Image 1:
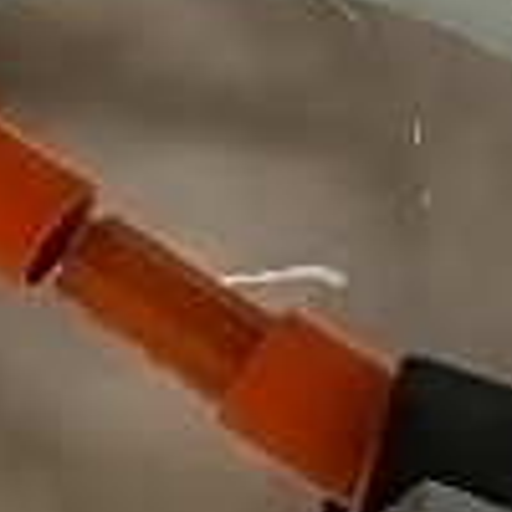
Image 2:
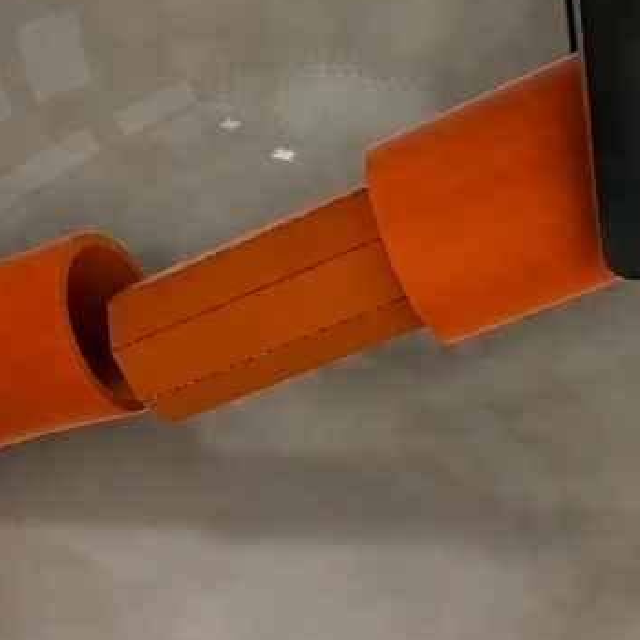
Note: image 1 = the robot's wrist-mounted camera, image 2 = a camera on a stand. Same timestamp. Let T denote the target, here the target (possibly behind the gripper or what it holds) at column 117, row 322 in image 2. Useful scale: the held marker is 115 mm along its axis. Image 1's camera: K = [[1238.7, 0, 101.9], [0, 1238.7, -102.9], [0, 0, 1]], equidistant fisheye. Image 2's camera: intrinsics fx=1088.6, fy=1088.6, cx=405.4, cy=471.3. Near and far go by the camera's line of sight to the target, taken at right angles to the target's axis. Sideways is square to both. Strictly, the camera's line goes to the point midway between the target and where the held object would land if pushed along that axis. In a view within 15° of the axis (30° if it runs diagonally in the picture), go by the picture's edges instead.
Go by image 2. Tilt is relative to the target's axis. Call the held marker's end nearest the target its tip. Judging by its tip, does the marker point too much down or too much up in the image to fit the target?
down
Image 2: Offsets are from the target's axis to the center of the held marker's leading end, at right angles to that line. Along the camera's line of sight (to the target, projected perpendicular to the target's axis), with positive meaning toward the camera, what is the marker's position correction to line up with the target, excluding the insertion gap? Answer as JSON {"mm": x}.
{"mm": -1.1}
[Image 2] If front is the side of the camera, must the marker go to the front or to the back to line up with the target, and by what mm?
To the back, 1.1 mm.
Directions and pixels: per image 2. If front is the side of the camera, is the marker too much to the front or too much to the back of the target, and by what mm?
Too much to the front, 1.1 mm.
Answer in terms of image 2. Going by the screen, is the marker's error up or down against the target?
The error is down on the screen.
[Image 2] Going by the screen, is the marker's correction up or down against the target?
The correction is up on the screen.
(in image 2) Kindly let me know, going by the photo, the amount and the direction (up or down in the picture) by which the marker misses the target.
Down, 3.7 mm
